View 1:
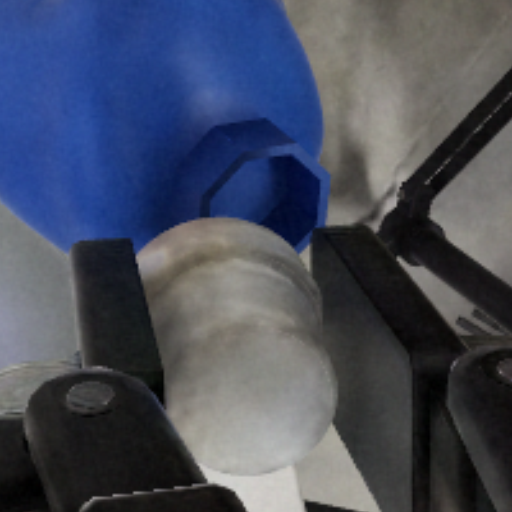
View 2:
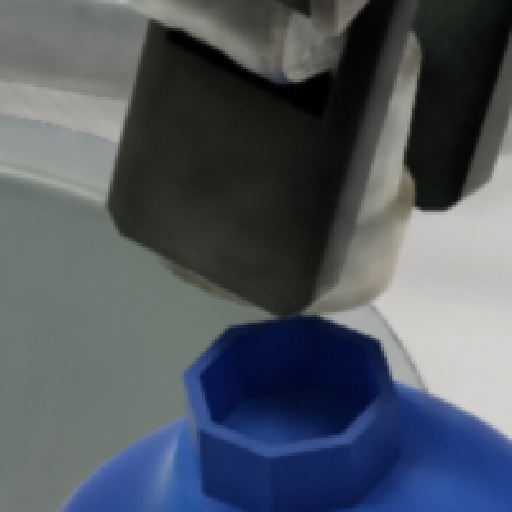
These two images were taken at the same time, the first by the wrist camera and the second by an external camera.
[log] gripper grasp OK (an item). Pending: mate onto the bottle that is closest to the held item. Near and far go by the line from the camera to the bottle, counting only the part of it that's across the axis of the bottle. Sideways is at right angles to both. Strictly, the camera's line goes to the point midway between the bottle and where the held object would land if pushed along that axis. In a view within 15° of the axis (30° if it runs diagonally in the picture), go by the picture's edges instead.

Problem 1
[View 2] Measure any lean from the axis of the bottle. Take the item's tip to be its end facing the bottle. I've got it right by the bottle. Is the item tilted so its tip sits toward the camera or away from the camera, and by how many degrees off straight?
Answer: Tip toward the camera, 10°
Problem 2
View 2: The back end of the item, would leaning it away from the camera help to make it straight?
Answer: No
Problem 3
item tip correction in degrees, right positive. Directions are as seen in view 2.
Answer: 17
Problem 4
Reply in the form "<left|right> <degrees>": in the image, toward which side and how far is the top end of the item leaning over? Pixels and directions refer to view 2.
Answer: right 17
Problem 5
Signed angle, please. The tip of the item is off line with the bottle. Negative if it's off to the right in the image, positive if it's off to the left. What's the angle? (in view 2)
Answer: 17°
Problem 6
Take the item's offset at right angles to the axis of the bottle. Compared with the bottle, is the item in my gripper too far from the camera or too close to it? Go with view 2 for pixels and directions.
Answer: It's too far from the camera.
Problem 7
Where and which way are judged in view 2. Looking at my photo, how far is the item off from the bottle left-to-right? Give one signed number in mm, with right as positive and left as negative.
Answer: -1.2 mm
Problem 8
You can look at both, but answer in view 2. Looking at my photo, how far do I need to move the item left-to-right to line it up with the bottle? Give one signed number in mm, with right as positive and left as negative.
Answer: +1.2 mm
